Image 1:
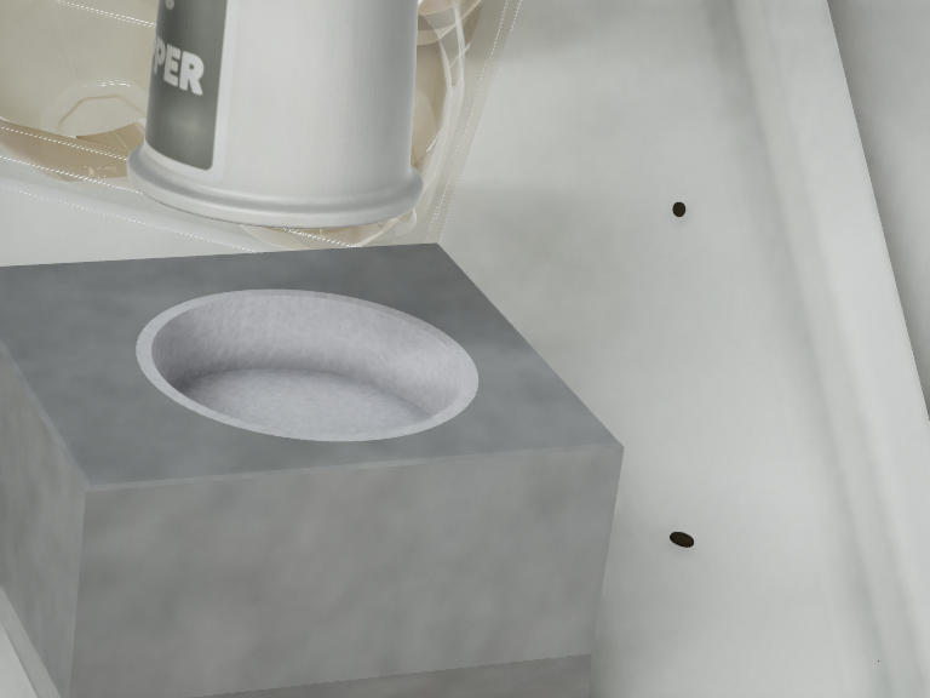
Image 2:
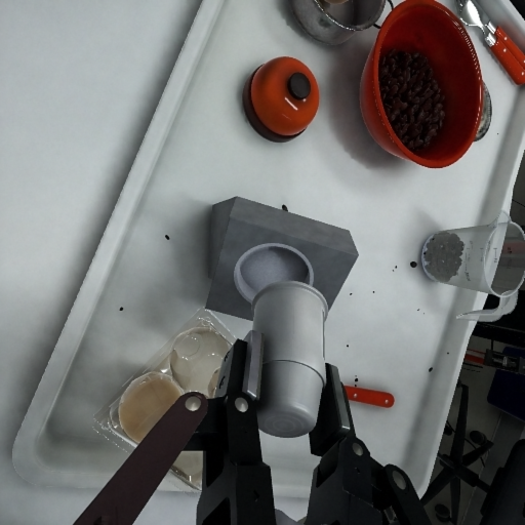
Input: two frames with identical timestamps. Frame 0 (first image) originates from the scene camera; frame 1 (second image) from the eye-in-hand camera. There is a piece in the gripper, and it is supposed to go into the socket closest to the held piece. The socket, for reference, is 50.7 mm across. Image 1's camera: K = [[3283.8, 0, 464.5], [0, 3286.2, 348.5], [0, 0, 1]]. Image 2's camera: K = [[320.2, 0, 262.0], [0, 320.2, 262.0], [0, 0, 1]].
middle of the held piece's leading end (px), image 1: (274, 186)
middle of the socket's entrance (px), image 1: (308, 361)
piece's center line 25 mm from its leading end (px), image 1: (286, 30)
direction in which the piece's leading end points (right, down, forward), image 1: [-0.09, 0.94, 0.33]
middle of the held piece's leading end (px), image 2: (289, 308)
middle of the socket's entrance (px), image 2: (273, 278)
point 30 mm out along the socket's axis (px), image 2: (271, 305)
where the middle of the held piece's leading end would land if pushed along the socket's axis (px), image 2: (288, 278)
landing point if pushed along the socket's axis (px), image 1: (255, 374)

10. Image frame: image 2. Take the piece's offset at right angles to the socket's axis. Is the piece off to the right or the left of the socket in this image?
The right

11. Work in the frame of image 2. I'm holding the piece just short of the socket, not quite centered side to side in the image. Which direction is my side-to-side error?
Rightward.

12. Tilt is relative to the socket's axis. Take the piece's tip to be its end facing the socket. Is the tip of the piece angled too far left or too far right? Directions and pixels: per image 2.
Too far right

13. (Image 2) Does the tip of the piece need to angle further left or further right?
Further left

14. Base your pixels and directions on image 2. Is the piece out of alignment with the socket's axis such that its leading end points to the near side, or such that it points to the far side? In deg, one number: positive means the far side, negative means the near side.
-6

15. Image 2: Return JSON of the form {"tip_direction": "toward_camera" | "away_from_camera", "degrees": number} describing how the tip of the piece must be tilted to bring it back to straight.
{"tip_direction": "away_from_camera", "degrees": 6}
